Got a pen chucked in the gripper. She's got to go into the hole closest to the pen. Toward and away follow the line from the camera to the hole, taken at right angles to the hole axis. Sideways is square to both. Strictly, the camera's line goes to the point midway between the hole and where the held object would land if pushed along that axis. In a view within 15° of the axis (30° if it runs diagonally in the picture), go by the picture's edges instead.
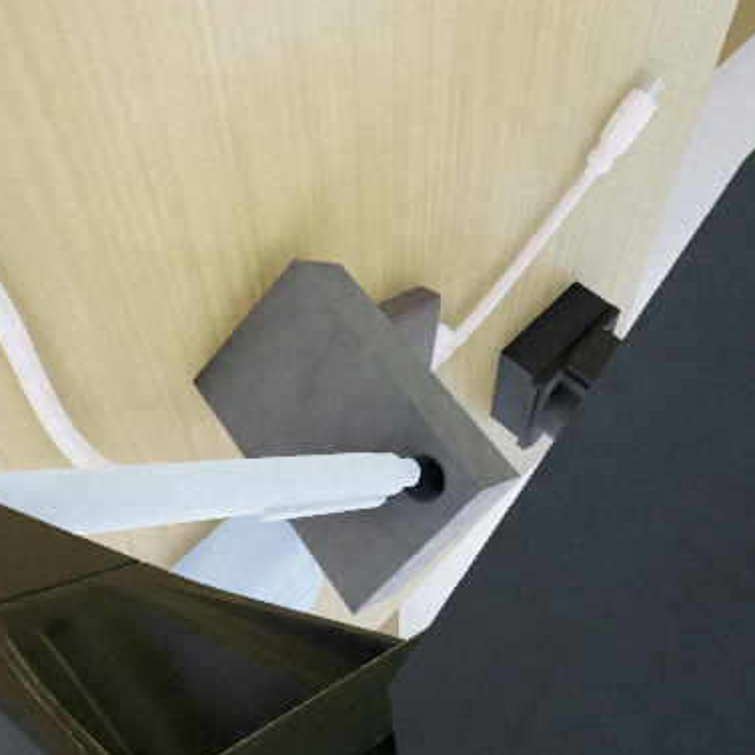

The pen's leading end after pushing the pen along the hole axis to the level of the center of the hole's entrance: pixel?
(411, 471)

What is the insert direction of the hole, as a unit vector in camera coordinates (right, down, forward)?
[0.54, 0.08, 0.84]

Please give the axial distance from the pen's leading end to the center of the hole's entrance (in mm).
1.5

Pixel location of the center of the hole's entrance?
(422, 478)

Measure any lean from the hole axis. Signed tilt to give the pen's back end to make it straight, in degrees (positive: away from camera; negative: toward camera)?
-3.7°

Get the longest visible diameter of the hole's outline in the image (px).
50

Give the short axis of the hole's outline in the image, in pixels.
42

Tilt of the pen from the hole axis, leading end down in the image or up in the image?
down

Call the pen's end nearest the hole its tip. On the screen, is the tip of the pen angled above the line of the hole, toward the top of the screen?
No

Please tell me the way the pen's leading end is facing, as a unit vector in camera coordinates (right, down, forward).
[0.61, 0.15, 0.78]

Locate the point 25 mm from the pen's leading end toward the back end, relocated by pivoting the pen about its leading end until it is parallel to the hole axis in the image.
(353, 488)

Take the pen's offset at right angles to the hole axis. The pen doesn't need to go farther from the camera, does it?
No, it doesn't.

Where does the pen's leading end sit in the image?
(408, 472)

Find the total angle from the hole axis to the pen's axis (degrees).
7.0
